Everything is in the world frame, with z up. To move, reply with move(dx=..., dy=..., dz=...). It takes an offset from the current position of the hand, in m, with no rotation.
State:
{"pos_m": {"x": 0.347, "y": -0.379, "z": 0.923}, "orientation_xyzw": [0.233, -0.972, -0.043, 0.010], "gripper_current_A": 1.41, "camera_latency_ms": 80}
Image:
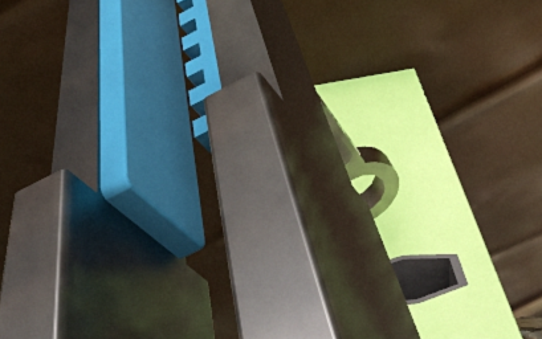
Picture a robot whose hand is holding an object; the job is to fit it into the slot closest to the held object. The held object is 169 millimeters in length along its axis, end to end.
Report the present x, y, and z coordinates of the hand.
{"x": 0.347, "y": -0.379, "z": 0.923}
